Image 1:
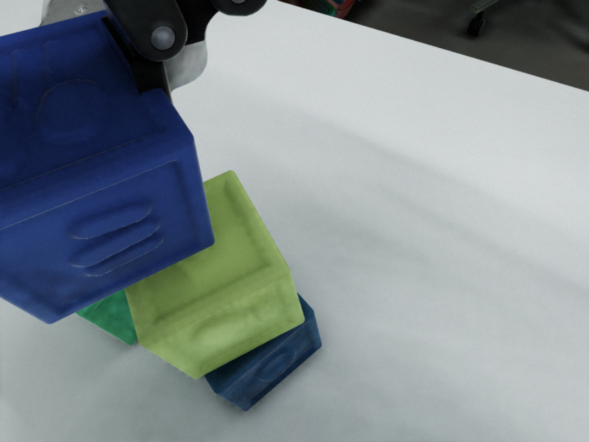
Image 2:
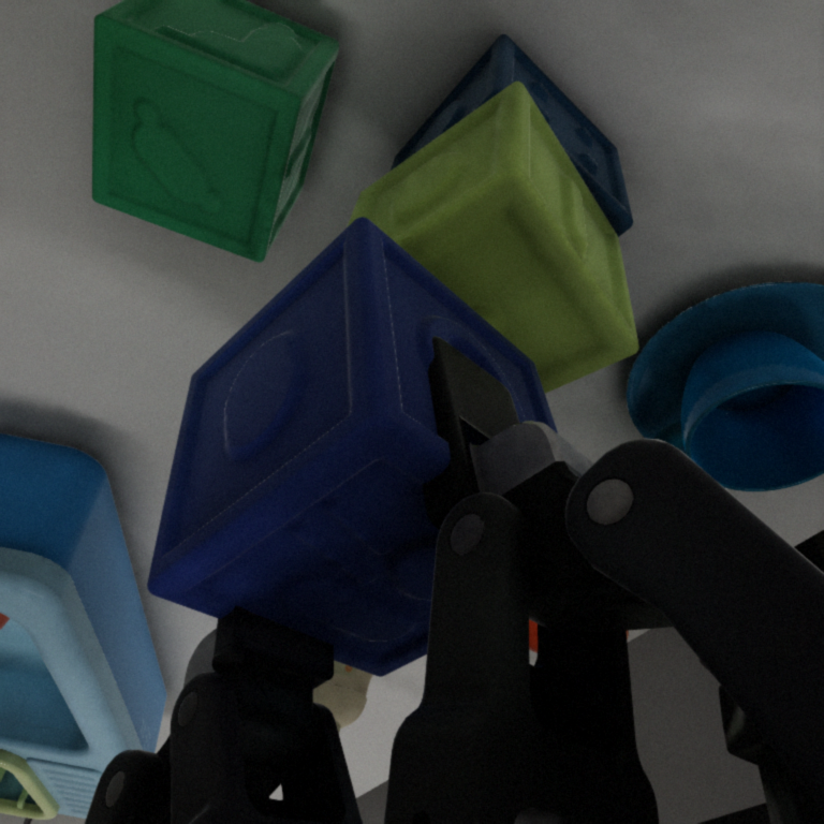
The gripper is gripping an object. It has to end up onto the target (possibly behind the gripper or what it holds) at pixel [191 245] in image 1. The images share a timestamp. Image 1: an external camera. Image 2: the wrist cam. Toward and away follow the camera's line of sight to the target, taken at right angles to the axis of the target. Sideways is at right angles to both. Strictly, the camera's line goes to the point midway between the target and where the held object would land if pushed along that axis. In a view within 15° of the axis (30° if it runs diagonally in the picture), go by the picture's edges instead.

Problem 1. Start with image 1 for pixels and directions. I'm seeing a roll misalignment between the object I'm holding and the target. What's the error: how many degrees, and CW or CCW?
5° CCW
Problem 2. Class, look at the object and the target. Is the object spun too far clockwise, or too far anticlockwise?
anticlockwise
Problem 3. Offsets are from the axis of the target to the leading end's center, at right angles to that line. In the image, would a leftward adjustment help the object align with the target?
No
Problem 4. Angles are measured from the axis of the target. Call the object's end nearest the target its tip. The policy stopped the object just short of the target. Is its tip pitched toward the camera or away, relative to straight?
Its tip is pitched away from the camera.
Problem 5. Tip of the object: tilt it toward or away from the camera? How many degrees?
Toward, 10°
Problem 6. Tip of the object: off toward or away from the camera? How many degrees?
Away, 10°
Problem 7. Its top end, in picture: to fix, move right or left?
left
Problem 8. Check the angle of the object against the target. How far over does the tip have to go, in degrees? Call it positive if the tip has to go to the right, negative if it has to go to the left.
+6°
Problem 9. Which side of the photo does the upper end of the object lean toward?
The right.
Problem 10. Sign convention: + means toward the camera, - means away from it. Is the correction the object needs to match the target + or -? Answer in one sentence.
The correction is +.
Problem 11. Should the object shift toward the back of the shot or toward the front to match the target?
Toward the front
